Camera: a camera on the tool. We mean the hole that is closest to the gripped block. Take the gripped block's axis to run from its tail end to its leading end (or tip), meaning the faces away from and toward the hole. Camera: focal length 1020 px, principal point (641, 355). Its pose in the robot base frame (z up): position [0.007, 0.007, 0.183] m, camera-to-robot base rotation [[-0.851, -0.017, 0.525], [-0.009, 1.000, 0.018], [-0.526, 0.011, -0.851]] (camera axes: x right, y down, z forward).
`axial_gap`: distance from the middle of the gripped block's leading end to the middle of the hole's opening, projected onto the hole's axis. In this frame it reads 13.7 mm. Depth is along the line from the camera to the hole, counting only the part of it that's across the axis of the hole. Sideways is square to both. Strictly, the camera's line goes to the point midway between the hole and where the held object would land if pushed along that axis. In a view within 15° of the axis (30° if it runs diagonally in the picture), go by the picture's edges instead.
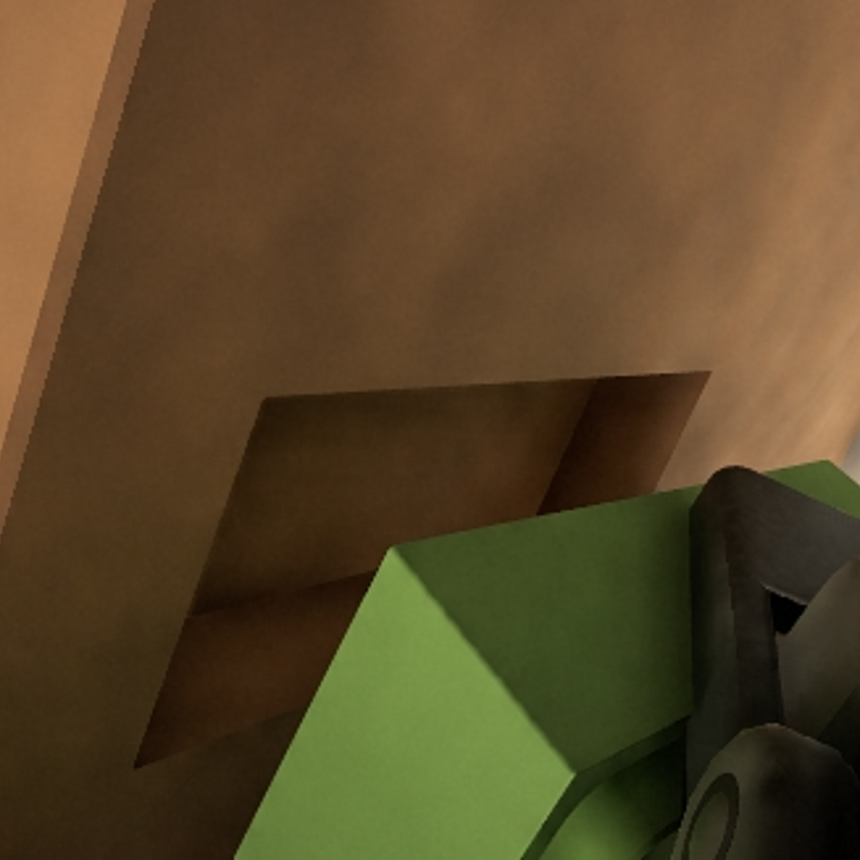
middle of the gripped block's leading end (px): (592, 617)
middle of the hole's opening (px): (488, 524)
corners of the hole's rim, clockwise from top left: (263, 397), (712, 370), (605, 591), (131, 771)
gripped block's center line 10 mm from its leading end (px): (662, 695)
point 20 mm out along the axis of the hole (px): (638, 648)
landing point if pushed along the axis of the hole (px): (493, 536)
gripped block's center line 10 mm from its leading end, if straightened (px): (672, 684)
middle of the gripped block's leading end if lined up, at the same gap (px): (588, 607)
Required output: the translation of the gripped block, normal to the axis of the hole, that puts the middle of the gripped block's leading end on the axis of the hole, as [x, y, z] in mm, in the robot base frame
[-0.8, -1.5, 1.7]
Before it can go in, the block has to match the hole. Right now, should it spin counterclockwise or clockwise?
clockwise
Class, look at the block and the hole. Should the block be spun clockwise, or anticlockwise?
clockwise
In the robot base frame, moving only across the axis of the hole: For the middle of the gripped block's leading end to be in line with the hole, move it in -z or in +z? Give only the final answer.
+z
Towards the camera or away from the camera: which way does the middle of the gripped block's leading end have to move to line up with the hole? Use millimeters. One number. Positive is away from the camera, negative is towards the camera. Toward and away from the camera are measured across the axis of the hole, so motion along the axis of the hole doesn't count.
-2.4
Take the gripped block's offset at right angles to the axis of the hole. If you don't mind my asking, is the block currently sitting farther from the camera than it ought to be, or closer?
farther
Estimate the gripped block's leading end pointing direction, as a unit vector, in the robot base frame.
[0.82, -0.56, -0.07]
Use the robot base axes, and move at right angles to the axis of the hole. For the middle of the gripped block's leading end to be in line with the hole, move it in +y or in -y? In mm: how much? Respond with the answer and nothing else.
1.5 mm -y
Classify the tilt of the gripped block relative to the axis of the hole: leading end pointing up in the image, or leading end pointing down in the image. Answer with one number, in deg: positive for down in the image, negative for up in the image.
-8
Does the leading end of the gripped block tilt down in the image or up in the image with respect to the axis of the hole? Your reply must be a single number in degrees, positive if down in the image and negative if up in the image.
-8
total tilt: 8 deg
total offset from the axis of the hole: 2.4 mm
